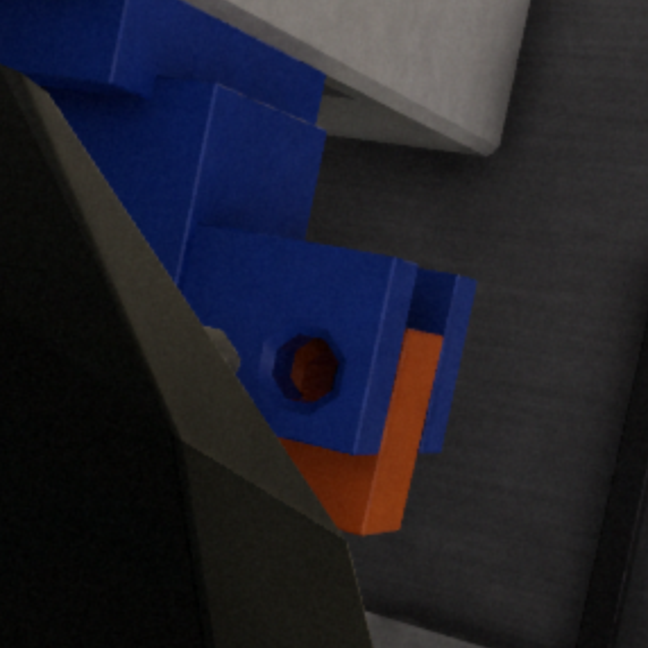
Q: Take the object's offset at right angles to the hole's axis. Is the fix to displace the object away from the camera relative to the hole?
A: Yes
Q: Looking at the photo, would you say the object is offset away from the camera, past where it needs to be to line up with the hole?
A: No
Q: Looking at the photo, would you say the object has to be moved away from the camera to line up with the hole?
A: Yes
